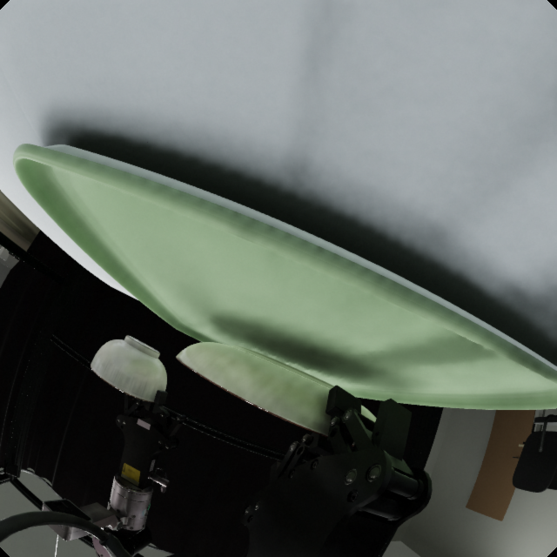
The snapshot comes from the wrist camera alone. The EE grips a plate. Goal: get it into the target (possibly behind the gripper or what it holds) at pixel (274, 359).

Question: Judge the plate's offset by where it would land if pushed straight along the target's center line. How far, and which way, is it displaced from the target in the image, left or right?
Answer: 19.3 mm right
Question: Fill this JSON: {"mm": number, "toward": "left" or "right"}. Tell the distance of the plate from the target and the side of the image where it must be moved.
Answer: {"mm": 19.3, "toward": "left"}
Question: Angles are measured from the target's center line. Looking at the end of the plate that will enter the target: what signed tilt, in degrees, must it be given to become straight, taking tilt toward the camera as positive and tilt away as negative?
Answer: 2°
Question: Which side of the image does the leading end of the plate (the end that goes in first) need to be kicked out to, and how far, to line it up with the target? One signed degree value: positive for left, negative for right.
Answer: 4°
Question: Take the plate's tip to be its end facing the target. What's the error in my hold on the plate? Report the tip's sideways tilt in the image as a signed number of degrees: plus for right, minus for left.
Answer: 4°
